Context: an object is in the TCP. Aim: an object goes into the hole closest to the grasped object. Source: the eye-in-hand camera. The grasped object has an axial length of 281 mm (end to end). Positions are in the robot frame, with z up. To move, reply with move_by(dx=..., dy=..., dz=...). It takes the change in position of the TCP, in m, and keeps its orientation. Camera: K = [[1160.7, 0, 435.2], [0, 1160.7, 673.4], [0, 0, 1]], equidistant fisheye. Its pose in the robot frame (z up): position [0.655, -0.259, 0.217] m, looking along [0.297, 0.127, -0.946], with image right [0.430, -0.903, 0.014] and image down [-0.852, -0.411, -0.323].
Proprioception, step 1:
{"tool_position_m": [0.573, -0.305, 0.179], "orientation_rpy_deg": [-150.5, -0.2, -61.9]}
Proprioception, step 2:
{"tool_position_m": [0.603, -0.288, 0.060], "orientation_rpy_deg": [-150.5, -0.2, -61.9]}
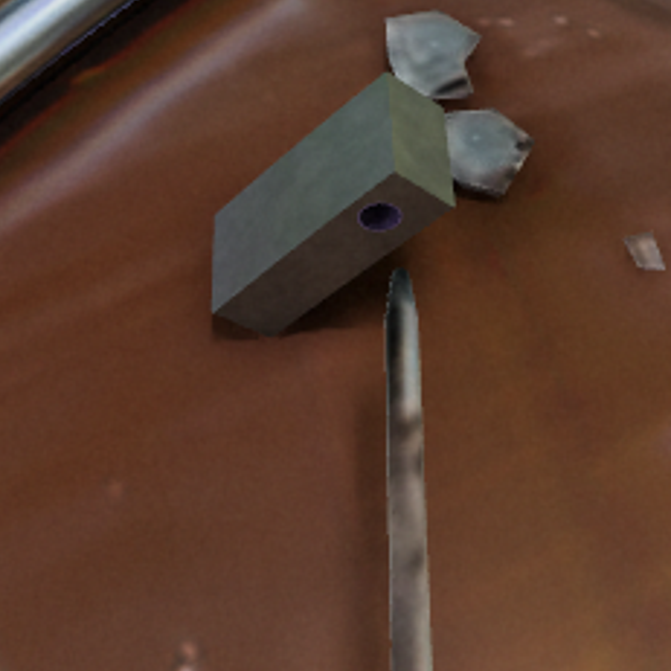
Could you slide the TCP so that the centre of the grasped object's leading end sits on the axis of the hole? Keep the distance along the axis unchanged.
move_by(dx=-0.002, dy=0.003, dz=-0.003)
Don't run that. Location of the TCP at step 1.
[0.573, -0.305, 0.179]
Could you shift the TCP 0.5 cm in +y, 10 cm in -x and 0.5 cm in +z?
move_by(dx=-0.100, dy=0.005, dz=0.005)
